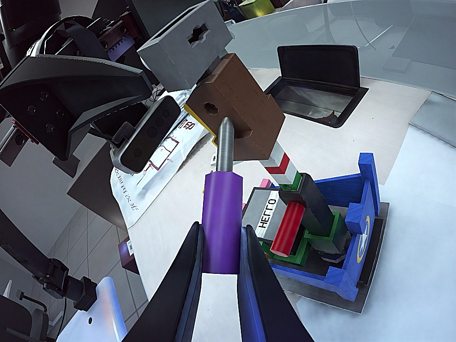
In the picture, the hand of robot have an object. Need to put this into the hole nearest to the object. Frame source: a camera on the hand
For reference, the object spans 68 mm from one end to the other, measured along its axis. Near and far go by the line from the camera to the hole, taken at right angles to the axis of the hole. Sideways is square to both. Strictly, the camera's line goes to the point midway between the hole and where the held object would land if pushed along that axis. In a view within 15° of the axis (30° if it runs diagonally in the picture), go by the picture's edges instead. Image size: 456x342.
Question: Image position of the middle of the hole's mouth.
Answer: (210,109)

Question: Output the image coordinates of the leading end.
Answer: (227,119)

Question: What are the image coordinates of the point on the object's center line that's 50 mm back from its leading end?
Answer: (221,226)

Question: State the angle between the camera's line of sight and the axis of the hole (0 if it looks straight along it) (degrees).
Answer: 55.4°

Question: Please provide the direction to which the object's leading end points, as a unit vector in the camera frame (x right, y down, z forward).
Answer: [0.04, -0.91, 0.41]

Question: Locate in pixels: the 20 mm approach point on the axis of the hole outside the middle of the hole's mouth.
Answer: (190,140)

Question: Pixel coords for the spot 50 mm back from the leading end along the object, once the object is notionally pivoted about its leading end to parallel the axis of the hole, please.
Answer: (174,214)

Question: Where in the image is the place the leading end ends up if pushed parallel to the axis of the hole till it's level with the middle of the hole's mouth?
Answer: (228,115)

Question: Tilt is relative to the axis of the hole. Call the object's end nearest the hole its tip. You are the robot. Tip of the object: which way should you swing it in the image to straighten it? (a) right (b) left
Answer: a

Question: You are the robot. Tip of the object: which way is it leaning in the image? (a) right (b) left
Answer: b
